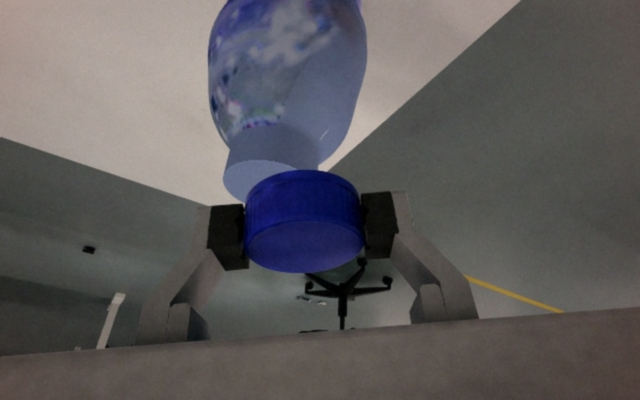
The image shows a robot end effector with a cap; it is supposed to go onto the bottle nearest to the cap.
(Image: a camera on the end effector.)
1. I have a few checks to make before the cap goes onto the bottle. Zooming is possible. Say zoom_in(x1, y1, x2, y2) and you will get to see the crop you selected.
zoom_in(140, 0, 470, 330)
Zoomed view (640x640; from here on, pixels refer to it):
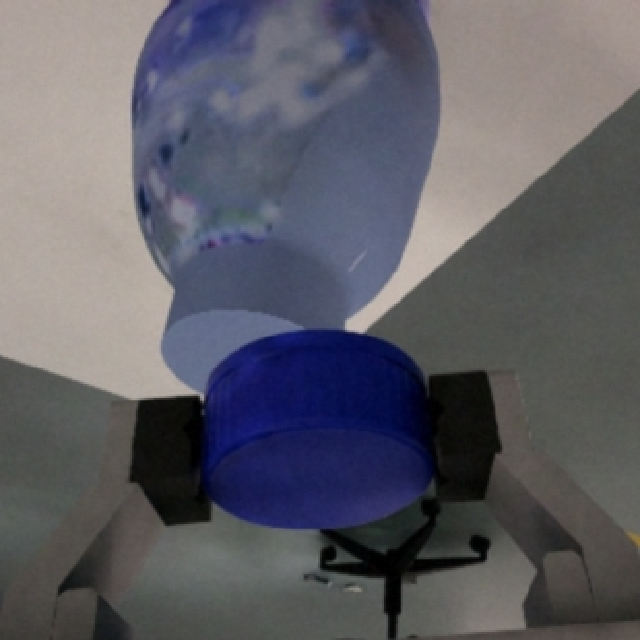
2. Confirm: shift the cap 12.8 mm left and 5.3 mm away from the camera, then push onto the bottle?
No. Tilt the cap's tail end 7.0° left and 3.1° away from the camera, pivoting on its leading end. Then make that move, and slide it straight on.
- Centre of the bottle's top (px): (251, 364)
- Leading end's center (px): (316, 397)
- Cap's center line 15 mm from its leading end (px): (320, 469)
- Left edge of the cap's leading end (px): (203, 395)
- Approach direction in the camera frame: [0.06, -0.84, 0.54]
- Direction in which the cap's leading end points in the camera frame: [-0.07, -0.82, 0.57]
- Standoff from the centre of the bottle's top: 8.9 mm
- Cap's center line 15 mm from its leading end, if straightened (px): (309, 471)
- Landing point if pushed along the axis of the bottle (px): (320, 357)
